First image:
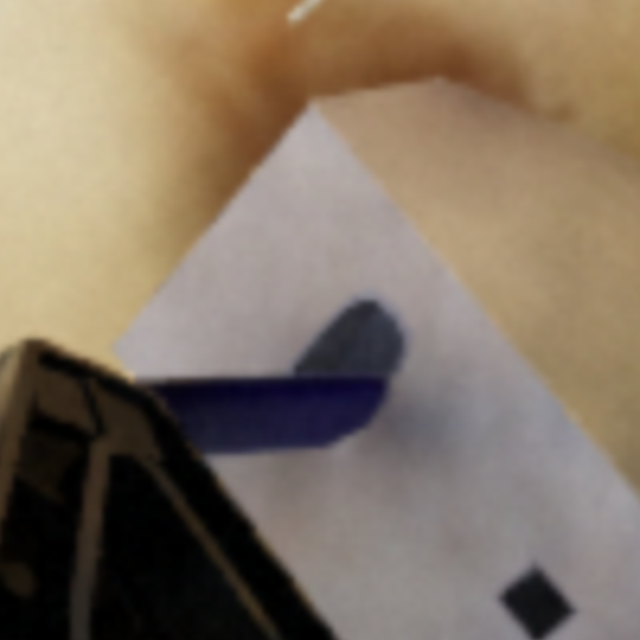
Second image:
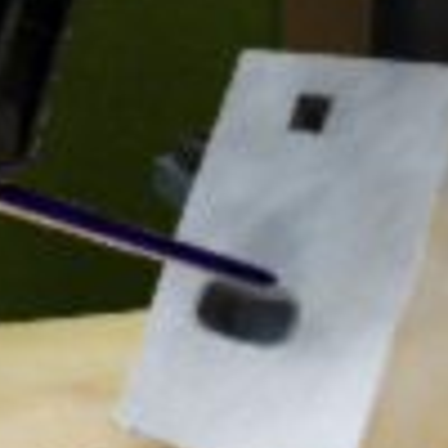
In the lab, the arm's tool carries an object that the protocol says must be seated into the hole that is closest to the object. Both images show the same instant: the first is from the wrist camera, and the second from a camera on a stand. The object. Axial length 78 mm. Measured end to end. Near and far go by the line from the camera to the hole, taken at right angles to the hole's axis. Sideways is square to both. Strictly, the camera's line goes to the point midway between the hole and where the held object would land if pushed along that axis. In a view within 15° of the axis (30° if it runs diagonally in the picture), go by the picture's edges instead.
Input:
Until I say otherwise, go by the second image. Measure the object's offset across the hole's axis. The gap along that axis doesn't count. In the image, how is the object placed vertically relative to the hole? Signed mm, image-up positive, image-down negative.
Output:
+5.1 mm

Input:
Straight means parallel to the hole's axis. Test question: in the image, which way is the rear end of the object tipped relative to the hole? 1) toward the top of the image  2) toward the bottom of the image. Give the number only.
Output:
2

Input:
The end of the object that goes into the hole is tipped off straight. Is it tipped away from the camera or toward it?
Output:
toward
